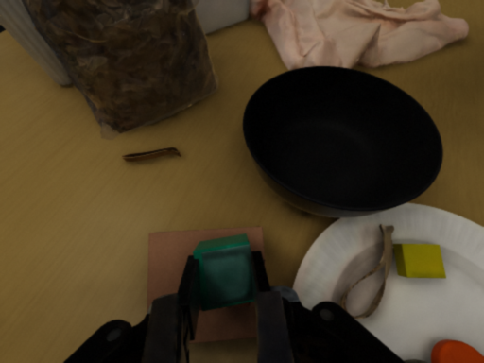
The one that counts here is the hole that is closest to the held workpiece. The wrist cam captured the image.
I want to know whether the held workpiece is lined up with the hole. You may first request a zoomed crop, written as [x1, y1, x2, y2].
[130, 190, 300, 360]
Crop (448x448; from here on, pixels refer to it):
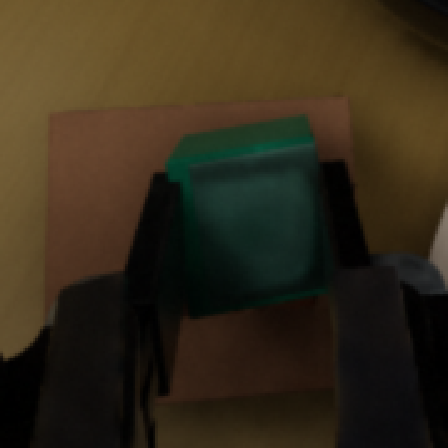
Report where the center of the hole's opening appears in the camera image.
[245, 236]
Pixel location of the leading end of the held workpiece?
[255, 190]
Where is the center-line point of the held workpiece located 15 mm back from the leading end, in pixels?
[253, 210]
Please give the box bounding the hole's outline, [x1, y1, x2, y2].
[176, 160, 317, 317]
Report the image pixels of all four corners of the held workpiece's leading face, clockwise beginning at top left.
[181, 135], [307, 113], [329, 245], [202, 268]
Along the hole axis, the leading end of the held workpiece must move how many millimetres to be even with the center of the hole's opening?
Hard to tell when looking along the axis: about 0 to 14 mm. A look from the side would settle it.
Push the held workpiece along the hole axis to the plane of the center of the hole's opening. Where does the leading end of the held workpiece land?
[255, 184]
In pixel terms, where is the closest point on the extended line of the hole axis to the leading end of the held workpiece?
[245, 245]
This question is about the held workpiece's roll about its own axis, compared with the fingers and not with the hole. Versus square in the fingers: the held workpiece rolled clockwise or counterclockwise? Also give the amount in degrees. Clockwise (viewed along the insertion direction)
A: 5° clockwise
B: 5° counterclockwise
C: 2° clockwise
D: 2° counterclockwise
B
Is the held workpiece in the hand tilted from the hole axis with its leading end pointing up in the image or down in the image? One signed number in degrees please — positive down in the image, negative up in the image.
-9
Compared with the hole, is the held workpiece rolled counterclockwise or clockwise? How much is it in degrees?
7° counterclockwise
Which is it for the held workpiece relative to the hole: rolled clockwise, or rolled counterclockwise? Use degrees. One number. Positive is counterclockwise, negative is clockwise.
7
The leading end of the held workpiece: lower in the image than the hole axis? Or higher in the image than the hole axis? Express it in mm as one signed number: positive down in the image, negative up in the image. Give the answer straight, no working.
-13.5
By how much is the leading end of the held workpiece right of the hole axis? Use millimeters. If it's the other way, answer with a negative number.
2.4
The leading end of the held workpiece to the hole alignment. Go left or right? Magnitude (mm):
2.4 mm left
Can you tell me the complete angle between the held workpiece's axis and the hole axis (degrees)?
9
